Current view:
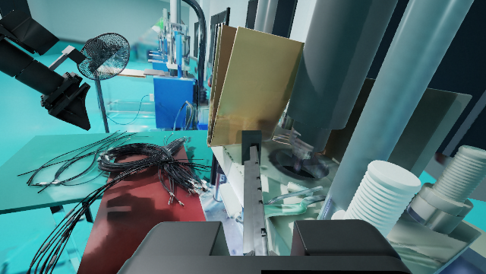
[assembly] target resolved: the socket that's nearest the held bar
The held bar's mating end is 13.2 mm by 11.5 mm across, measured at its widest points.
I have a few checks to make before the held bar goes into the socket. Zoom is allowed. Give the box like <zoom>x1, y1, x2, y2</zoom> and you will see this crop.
<zoom>200, 100, 300, 200</zoom>
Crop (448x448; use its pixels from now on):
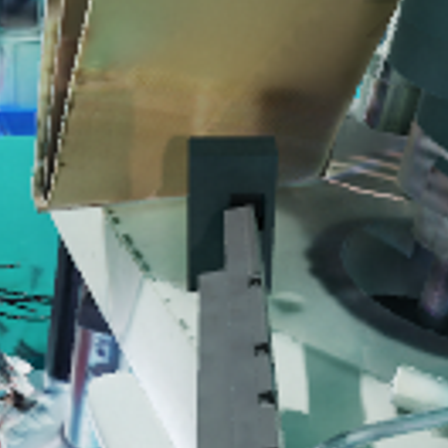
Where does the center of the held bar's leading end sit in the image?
(241, 221)
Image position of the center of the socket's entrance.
(246, 212)
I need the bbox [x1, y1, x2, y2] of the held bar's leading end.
[223, 204, 259, 238]
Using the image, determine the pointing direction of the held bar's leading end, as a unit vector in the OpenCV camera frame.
[0.01, -0.42, 0.91]
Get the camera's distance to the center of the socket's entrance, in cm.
33.1 cm
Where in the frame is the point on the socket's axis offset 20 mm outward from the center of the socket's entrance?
(249, 236)
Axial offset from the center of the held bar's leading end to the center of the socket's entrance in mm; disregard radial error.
Hard to tell from this far: probably 5 to 39 mm. A closer look would help.
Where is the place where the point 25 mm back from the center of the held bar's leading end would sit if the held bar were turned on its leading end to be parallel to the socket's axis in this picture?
(245, 254)
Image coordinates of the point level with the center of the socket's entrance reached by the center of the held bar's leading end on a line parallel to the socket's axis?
(239, 206)
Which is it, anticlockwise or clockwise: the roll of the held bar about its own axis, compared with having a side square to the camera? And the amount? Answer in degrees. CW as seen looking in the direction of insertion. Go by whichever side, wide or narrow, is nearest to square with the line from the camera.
Can't tell exactly from this view: probably between 10.0° clockwise and 18.0° anticlockwise. I'd look again from closer, or from another side.
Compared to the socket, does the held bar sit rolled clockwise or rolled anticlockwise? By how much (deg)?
Can't tell exactly from this view: probably between 8.0° anticlockwise and 37.0° anticlockwise. A closer look or another angle would help.
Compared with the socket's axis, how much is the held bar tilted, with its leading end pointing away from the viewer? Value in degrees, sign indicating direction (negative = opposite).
-0.6
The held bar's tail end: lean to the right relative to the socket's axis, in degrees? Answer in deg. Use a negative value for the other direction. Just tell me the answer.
-0.8
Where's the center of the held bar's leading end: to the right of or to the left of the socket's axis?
Left
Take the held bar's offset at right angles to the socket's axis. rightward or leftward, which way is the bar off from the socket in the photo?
leftward
